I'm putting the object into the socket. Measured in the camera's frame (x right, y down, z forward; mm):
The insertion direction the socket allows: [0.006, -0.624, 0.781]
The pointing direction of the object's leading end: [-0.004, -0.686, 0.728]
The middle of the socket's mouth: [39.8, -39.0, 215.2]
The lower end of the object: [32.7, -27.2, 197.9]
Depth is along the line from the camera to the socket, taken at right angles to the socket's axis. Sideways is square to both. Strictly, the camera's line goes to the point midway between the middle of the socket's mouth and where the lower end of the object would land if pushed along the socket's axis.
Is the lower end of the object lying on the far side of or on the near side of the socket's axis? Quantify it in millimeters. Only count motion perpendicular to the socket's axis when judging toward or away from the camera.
3.8 mm to the near side
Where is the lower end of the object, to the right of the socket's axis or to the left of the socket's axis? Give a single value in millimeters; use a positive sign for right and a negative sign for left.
-6.1
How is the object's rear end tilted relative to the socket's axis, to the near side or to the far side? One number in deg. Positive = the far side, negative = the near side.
5
